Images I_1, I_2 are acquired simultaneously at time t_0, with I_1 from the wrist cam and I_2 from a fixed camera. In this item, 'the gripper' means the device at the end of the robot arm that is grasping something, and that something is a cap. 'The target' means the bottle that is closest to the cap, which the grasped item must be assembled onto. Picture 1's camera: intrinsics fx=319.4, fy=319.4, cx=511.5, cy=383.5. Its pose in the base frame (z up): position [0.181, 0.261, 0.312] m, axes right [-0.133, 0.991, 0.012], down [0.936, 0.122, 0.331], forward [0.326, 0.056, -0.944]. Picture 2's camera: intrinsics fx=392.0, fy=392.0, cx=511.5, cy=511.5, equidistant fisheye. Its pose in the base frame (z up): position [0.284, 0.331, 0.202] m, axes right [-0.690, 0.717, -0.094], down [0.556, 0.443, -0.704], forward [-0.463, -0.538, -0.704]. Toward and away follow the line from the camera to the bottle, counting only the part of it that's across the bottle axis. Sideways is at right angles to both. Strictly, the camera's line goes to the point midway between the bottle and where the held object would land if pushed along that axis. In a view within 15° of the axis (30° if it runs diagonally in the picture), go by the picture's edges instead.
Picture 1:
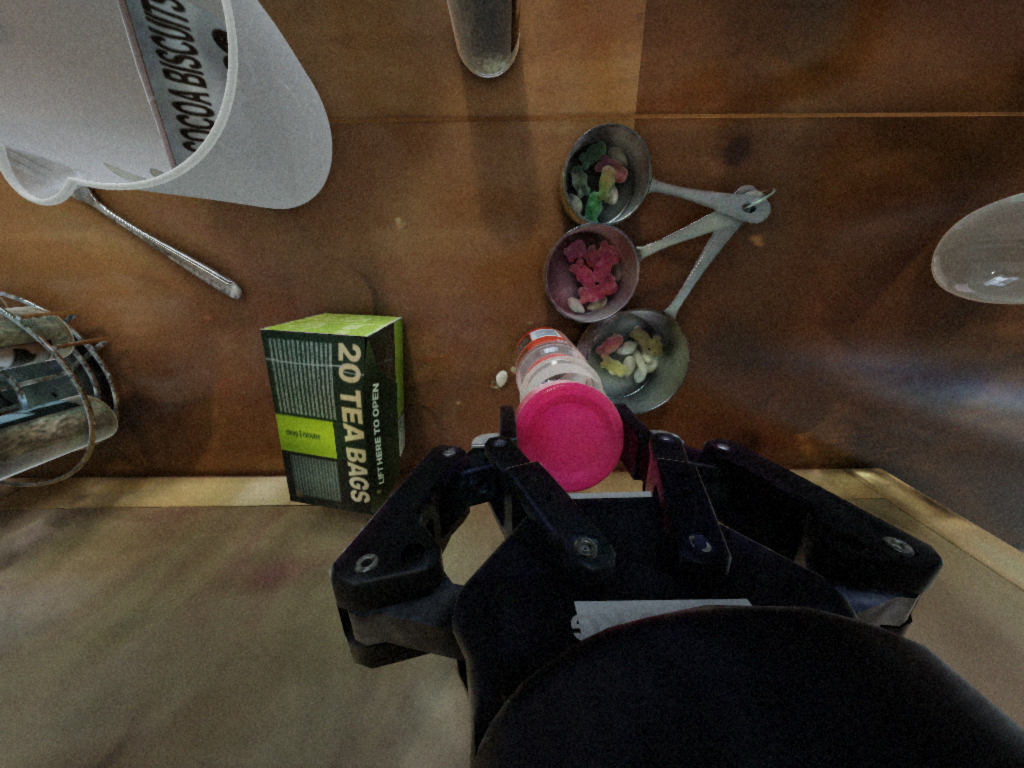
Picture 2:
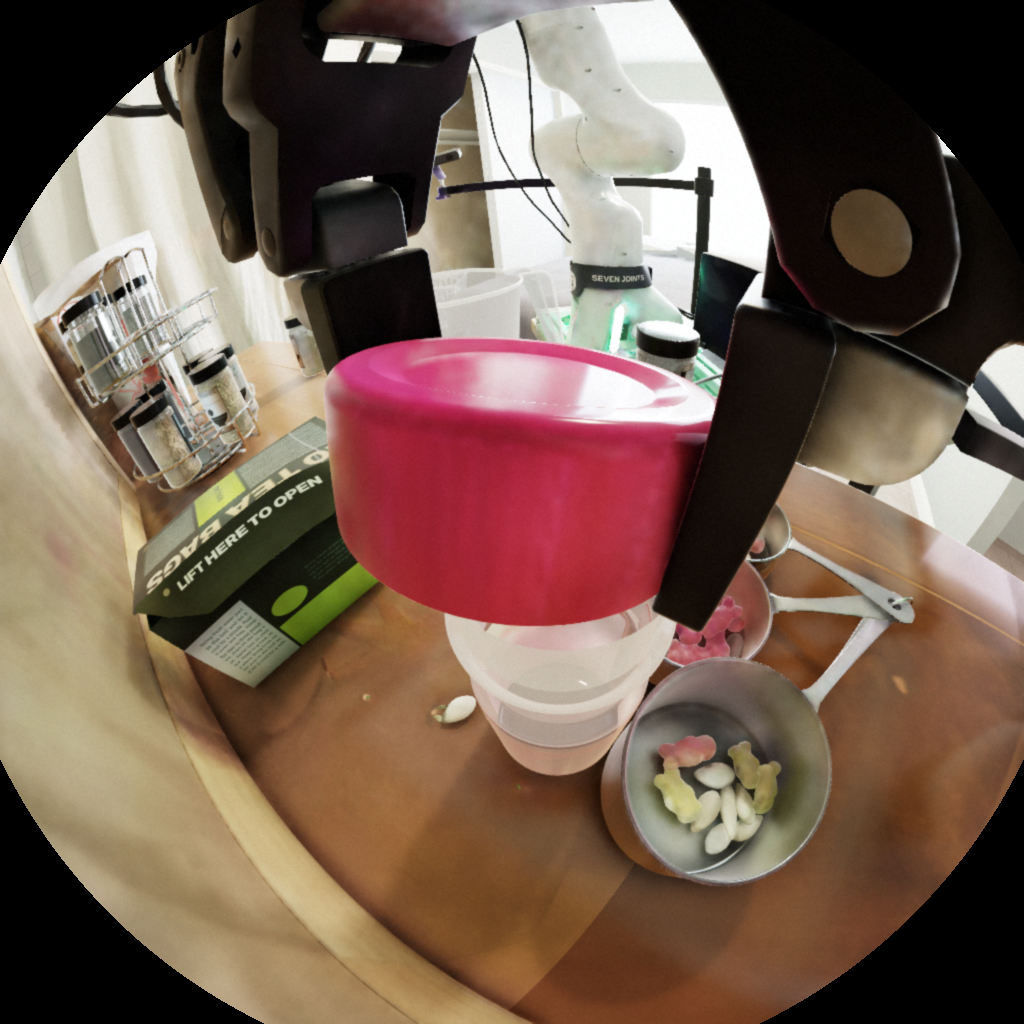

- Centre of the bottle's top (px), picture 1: (562, 399)
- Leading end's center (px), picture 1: (562, 430)
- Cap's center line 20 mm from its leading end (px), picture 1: (570, 438)
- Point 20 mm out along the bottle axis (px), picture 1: (568, 413)
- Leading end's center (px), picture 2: (516, 493)
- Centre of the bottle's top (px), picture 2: (561, 589)
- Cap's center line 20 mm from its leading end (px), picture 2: (530, 360)
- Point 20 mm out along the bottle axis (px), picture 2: (561, 524)
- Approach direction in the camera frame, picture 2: [0.09, 0.70, 0.70]
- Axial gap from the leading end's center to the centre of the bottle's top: 30 mm
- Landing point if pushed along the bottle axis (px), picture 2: (528, 598)
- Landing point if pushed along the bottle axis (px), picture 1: (554, 407)
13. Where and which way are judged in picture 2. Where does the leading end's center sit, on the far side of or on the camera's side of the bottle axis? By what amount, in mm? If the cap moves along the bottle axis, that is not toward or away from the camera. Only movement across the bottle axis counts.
Camera's side, 2 mm
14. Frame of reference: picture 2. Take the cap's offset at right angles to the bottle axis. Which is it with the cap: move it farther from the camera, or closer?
Move it farther from the camera, 2 mm.
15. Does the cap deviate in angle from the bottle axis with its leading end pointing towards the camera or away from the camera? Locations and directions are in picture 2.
Towards
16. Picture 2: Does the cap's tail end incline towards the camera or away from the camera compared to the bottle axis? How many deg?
Away, 13 deg
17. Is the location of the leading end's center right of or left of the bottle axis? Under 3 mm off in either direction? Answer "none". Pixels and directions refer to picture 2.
Left
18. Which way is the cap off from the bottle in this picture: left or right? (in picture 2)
left
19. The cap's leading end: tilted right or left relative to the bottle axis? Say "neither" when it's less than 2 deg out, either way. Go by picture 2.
Left
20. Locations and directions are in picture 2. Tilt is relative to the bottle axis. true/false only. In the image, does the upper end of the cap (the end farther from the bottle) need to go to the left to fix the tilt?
true
